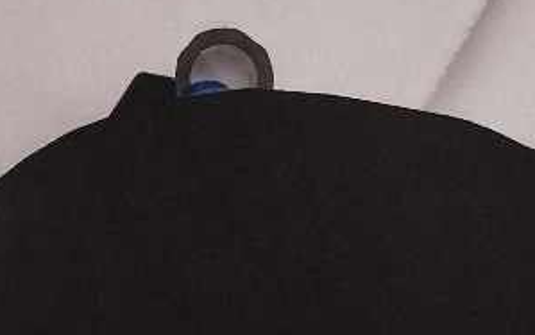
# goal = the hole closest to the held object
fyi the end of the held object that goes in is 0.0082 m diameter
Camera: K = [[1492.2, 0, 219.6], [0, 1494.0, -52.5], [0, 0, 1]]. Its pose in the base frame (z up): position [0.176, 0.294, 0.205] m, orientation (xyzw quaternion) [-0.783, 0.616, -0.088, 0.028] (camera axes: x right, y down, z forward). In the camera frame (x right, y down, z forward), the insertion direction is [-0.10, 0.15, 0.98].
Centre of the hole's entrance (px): (224, 78)
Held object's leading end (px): (206, 115)
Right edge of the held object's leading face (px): (242, 115)
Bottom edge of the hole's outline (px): (224, 113)
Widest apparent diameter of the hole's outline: 69 px
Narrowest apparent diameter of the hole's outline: 68 px
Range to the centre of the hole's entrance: 19.1 cm
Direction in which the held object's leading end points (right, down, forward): [-0.07, -0.06, 1.00]
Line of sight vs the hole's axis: 7 deg

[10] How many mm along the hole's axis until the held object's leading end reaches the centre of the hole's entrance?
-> Hard to tell from nearly end-on: probably 2 to 22 mm. A side view would help.
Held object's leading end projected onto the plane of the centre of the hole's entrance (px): (194, 120)

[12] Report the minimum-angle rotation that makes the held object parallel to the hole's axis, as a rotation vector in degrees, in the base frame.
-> [-1, 13, 0]

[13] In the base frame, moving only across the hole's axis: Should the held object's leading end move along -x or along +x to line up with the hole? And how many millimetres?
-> 6.1 mm +x

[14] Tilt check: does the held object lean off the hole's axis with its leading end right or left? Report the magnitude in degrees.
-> Unclear from this view: somewhere between 42 deg left and 10 deg right. I'd look again from closer, or from another side.

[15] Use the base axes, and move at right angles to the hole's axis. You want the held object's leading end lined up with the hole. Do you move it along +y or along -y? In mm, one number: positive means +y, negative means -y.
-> -2.6

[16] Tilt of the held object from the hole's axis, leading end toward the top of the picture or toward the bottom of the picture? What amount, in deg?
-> Hard to tell from this view: somewhere between 32 deg up and 20 deg down. I'd look again from closer, or from another side.

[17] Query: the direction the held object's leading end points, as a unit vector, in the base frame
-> [0.22, 0.02, -0.98]

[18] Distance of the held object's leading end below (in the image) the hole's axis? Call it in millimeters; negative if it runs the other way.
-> +5.4

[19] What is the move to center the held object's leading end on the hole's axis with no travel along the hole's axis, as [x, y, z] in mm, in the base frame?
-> [6.1, -2.6, 0.0]
